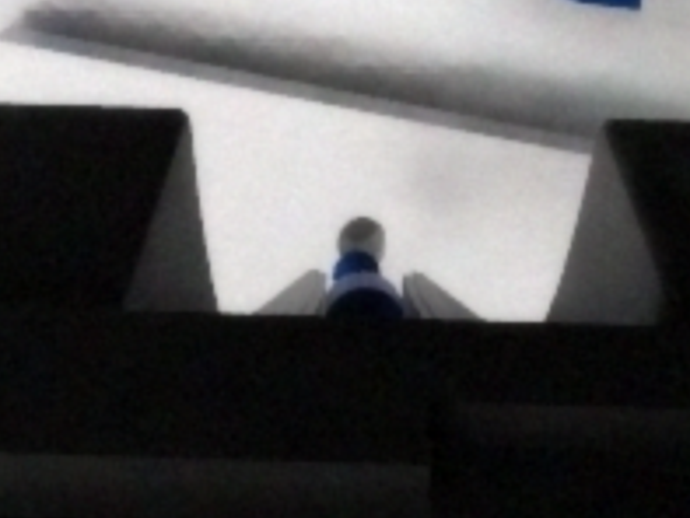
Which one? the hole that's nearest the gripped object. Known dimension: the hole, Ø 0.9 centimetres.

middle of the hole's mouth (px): (362, 243)
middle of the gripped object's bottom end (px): (356, 275)
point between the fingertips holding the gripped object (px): (360, 298)
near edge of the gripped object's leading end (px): (351, 249)
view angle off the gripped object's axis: 15°
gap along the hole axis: 18.6 mm
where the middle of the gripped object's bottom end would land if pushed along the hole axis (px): (349, 234)
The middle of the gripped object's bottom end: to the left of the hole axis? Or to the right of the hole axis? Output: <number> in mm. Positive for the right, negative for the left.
-2.1
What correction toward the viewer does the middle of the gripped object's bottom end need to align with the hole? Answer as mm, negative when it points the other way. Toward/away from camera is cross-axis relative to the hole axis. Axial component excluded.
-2.2
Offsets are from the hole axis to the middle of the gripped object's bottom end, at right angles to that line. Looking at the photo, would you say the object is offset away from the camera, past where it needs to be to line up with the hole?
No
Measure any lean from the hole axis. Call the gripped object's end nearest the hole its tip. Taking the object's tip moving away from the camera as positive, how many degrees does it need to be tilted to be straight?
-6°
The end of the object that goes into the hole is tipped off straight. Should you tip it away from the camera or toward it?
toward
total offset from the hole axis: 3.0 mm
